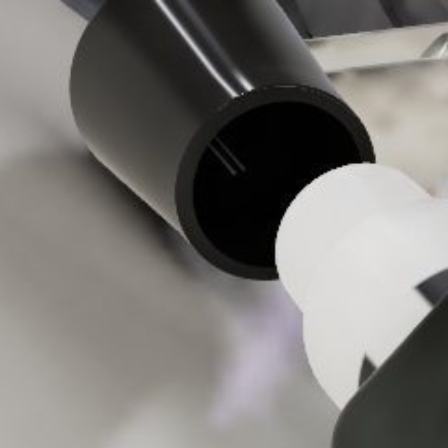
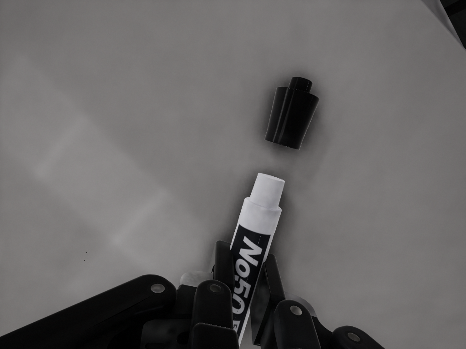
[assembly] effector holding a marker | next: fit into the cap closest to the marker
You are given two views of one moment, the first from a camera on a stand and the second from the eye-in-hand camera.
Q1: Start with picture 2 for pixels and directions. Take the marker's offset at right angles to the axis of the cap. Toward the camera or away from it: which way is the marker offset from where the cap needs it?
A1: Toward
